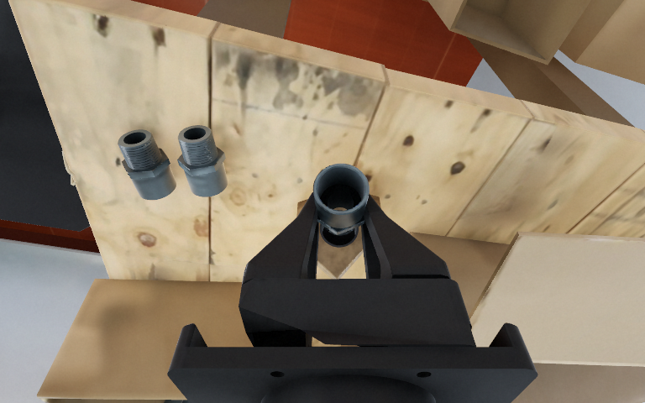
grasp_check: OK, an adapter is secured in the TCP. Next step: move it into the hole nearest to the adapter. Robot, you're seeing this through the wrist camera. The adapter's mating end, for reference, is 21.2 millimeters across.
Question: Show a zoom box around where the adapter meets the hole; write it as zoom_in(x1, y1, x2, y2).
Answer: zoom_in(280, 170, 400, 290)
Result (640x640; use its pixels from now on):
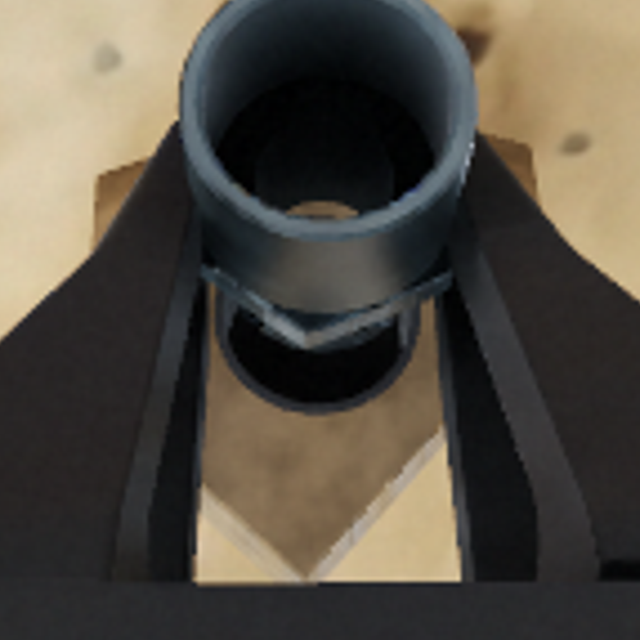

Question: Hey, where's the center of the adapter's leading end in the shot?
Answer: (321, 259)

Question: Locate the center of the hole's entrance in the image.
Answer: (316, 313)

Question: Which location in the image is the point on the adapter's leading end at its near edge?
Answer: (314, 353)

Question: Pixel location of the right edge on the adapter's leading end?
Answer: (418, 266)

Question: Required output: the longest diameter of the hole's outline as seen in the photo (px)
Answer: 186

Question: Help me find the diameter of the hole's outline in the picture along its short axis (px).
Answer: 177

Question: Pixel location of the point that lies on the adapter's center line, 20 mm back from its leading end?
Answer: (323, 191)

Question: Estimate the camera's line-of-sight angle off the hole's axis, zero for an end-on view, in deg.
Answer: 17

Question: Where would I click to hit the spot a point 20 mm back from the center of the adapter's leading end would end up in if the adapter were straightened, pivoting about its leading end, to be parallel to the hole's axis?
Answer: (325, 194)

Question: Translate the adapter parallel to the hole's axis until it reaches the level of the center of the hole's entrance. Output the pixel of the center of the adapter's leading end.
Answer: (315, 334)

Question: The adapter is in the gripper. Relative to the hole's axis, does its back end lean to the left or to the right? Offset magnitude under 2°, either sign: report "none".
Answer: none

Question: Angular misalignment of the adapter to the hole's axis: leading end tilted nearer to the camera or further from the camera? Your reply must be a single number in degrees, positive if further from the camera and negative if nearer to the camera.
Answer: -1

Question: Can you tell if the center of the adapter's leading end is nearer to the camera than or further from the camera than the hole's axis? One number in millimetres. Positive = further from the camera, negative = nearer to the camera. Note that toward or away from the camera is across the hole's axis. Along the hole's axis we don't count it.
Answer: -3

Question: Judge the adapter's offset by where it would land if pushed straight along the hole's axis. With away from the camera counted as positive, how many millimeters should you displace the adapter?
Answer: 3 mm
